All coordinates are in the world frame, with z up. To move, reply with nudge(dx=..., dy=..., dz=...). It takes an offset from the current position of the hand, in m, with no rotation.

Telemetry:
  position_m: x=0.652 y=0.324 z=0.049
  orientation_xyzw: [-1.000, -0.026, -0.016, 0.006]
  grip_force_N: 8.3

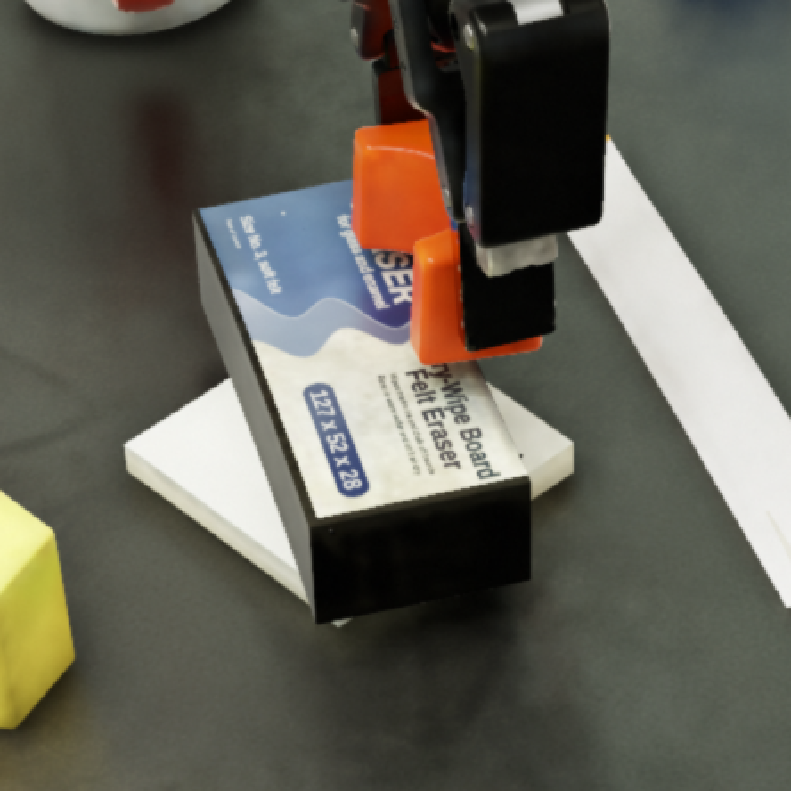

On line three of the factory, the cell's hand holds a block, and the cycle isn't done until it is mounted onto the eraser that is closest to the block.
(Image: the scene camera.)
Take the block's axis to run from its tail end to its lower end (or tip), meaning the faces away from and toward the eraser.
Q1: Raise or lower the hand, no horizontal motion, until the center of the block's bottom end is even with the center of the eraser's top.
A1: nudge(dx=0.000, dy=0.000, dz=-0.005)
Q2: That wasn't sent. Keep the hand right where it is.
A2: nudge(dx=0.000, dy=0.000, dz=0.000)
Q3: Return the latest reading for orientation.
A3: [-1.000, -0.026, -0.016, 0.006]
